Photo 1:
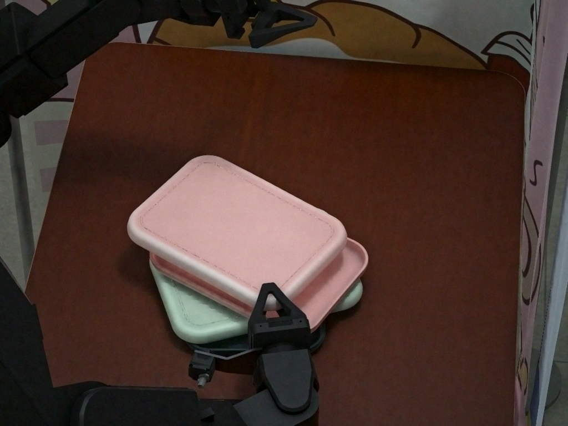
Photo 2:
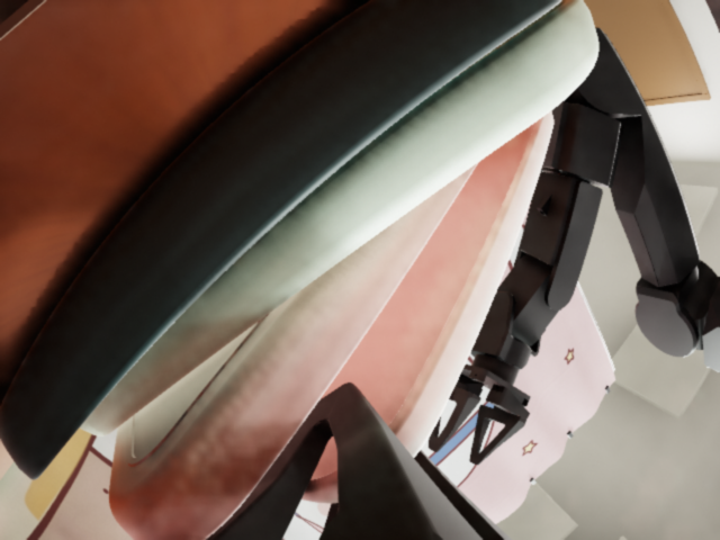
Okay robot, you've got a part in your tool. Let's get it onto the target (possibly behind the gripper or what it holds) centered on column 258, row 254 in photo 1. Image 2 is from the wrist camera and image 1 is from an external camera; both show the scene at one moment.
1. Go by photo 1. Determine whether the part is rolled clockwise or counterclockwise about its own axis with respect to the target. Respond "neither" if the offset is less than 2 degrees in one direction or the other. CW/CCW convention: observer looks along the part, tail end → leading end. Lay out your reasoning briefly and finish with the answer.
Across its leading end, its midline runs from (160, 191) to (317, 277)
Matched to the target, that would run from (157, 194) to (319, 274)
So it's rolled about 3° clockwise
=> Clockwise
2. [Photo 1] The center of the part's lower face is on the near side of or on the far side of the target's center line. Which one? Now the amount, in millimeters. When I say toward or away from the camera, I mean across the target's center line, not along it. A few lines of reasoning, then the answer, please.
Photo 1: leading end at (237, 233), target at (258, 254)
Photo 2: leading end at (371, 242), target at (310, 258)
Let g be the gap along the axis, d the offset away from photo 1's camera, and s the offset to the right in photo 1
s ≈ -25.6 mm
In photo 1 it looks 25.2 mm out along the axis: 0.68 g + 0.74 d + 0.01 s = 25.2
In photo 2 it looks 15.3 mm out along the axis: 0.98 g - 0.2 d - 0.03 s = 15.3
Solving: g = 18.4 mm, d = 17.5 mm
=> Far side, 17.5 mm
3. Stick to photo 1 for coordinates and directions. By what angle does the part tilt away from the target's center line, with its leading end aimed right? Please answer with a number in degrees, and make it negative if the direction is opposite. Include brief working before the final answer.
Leading end at (237, 233)
10 mm back along its center line: (236, 228)
If it were straight, that would be at (236, 228)
The difference has a component of 0.1 px left
At about 0.84 px/mm, that's 0.1 / 0.84 = 0.1 mm
Its tail end leans asin(0.1 / 10) = 1° that way, so its leading end points right
=> 1
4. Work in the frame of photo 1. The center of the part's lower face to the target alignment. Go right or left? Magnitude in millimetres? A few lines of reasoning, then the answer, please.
Leading end at (237, 233), target at (258, 254)
Gap along the axis ≈ 18.4 mm
Pushed straight on, it lands at (237, 244)
Its miss has a component of 21.3 px left
Scale that way ≈ 0.83 px/mm
Offset = 21.3 / 0.83 = 25.7 mm
=> Right, 25.7 mm
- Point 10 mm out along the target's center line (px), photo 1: (258, 249)
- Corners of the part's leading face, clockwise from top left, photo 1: (115, 232), (203, 152), (358, 234), (274, 321)
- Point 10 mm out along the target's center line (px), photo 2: (325, 273)
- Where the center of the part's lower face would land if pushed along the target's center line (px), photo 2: (348, 215)
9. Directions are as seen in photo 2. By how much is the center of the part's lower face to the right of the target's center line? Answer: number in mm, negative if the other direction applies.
26.7
